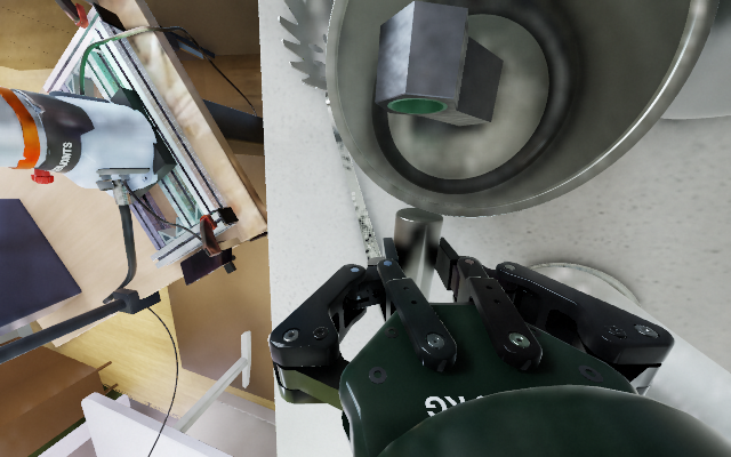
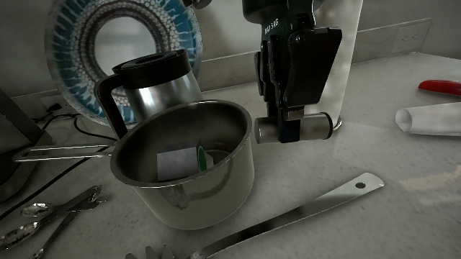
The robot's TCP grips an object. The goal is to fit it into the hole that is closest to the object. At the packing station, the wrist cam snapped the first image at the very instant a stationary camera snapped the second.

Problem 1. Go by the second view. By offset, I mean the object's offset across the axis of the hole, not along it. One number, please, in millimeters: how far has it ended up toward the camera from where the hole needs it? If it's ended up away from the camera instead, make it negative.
+5.8 mm
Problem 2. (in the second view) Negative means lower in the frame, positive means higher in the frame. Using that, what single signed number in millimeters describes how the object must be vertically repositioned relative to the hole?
-25.6 mm
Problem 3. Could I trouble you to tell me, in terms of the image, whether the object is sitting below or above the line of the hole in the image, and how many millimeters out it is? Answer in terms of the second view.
Above, 25.6 mm
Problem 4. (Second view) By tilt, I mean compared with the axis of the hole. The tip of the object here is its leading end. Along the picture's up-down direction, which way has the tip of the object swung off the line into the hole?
Upward
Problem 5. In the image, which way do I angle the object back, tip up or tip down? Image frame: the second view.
Tip down
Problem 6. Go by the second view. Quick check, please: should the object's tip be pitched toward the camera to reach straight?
No
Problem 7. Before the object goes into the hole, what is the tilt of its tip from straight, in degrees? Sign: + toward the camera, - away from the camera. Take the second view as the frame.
+4°
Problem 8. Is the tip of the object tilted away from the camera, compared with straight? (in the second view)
No
